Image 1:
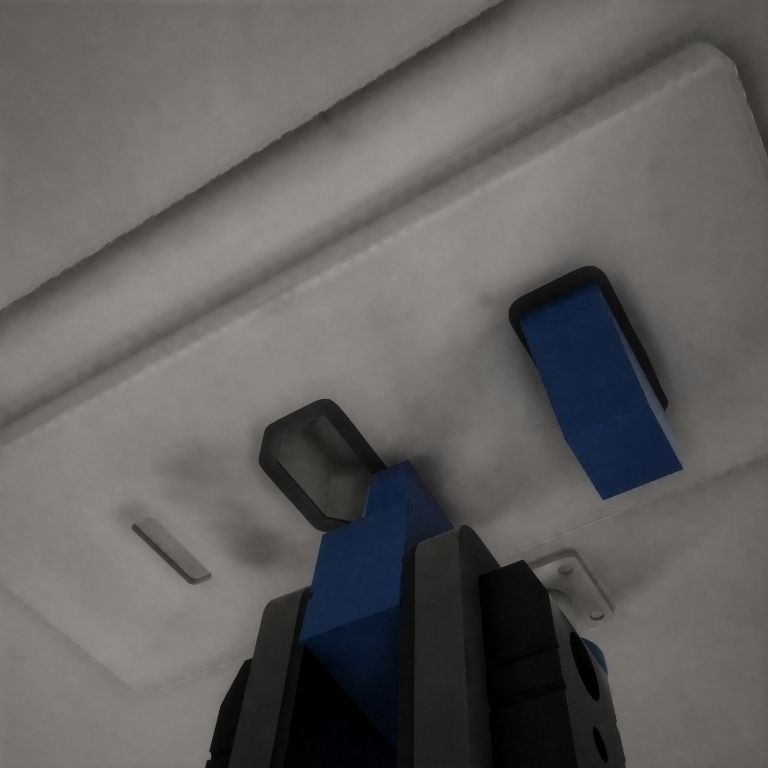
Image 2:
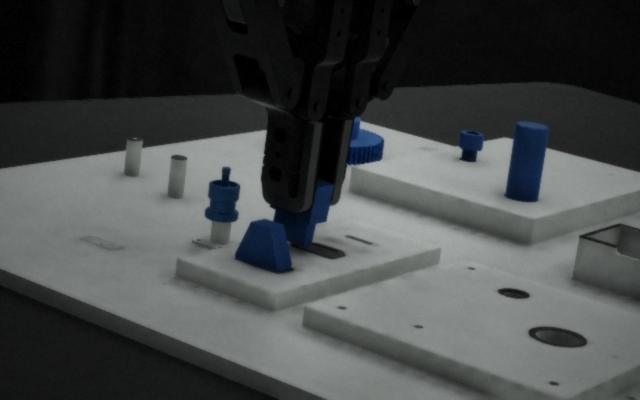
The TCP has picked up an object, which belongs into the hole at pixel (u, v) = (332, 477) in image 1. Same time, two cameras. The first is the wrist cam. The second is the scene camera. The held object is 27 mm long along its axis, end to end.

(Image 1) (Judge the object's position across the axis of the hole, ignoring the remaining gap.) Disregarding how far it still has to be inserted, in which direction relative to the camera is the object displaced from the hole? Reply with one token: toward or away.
away
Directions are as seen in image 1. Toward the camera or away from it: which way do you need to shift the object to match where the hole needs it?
Toward
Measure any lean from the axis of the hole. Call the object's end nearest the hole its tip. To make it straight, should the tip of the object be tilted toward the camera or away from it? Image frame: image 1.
The tip should be tilted 4° toward the camera.
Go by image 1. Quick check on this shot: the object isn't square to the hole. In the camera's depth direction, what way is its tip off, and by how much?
Away from the camera, 4°
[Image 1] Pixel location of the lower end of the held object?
(415, 519)
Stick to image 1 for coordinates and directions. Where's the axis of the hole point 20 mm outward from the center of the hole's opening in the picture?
(318, 596)
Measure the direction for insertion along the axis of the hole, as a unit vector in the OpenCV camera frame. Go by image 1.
[0.03, -0.57, 0.82]
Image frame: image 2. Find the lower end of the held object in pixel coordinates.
(292, 239)
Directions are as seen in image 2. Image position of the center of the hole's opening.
(320, 249)
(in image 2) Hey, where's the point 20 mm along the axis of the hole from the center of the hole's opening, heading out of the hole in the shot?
(326, 203)
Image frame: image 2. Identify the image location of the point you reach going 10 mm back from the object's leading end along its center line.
(297, 216)
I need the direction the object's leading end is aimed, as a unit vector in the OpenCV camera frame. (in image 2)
[-0.21, 0.93, 0.29]
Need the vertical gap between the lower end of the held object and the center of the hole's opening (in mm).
3.1
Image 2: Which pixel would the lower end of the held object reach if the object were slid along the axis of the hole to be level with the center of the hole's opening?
(291, 246)
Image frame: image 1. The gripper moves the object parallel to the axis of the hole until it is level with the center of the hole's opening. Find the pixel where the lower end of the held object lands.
(415, 503)
